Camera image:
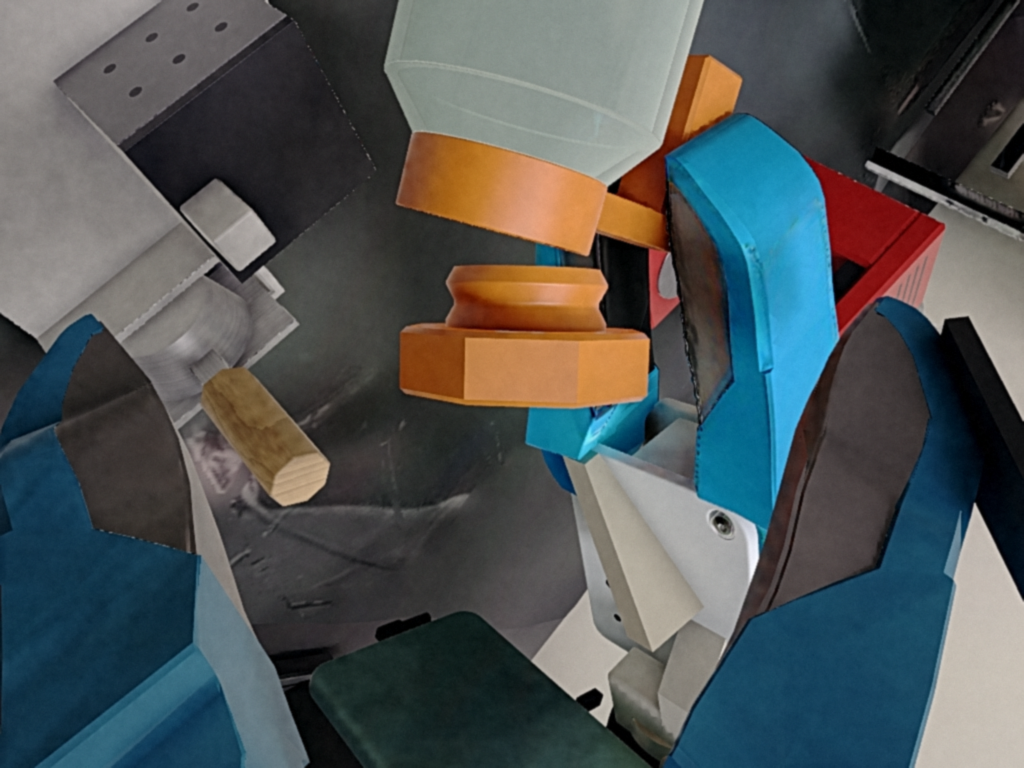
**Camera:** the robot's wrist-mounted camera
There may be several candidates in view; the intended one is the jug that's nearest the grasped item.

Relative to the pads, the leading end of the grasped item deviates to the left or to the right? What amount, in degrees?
Right, 2°
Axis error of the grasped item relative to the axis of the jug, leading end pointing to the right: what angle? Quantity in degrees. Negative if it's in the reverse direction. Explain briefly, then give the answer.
Leading end at (527, 268)
20 mm back along its center line: (524, 375)
If it were straight, that would be at (499, 371)
The difference has a component of 24.3 px to the right
At about 5.26 px/mm, that's 24.3 / 5.26 = 4.6 mm
Its rear end leans asin(4.6 / 20) = 13° that way, so its leading end points to the left
=> -13
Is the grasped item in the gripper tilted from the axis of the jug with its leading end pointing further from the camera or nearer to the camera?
Further
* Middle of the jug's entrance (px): (492, 230)
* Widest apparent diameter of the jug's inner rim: 156 px
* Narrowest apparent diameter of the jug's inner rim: 0 px
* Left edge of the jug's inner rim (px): (416, 209)
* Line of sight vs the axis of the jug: 90°
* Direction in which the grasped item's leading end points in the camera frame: [0.03, -0.99, -0.11]
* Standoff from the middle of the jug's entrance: 5.2 mm
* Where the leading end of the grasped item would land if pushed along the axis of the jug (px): (534, 241)
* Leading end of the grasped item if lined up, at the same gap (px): (486, 255)
